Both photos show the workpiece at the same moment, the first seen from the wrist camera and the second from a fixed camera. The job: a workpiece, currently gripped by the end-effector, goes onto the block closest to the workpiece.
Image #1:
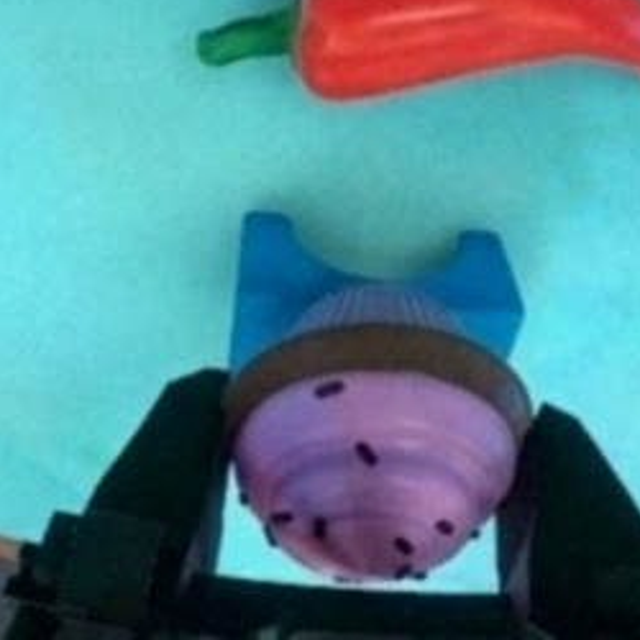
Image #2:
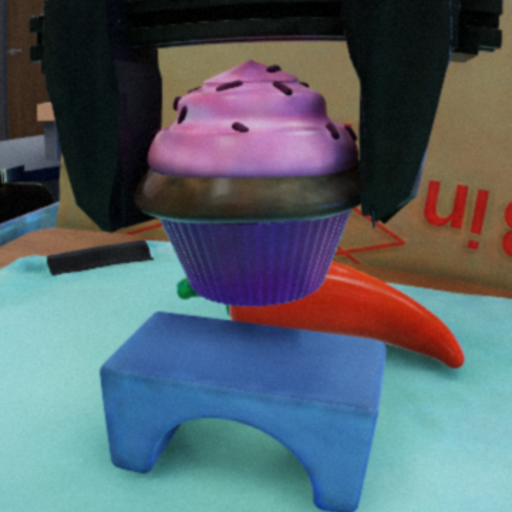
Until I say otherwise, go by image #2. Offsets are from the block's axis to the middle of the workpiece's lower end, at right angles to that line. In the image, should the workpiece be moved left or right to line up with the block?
Left
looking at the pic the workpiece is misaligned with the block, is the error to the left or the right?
to the right
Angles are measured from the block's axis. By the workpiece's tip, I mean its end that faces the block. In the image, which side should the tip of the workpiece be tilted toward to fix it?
Left
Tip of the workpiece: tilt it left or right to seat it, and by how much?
Left by 4°
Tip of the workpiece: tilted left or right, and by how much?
Right by 4°
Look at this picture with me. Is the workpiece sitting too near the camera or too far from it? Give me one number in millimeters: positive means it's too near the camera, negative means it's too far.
-14.7 mm
